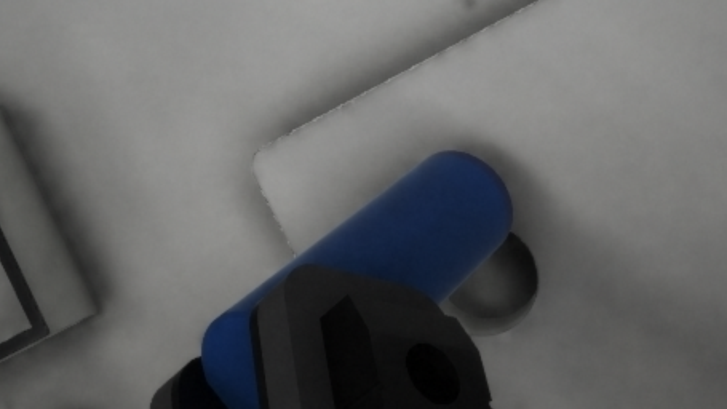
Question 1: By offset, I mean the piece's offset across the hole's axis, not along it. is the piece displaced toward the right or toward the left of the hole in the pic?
toward the left
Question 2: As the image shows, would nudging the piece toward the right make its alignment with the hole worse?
No
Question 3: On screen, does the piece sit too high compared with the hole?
Yes
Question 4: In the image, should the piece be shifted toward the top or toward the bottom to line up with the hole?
Toward the bottom
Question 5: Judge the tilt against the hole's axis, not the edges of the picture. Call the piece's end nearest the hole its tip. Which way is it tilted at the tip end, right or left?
right
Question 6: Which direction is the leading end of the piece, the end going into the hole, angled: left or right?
right
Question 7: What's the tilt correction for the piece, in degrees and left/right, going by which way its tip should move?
20° left
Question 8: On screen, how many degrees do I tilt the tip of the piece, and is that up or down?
18°, down
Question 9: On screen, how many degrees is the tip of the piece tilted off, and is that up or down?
18°, up
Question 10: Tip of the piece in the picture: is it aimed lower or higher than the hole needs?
higher
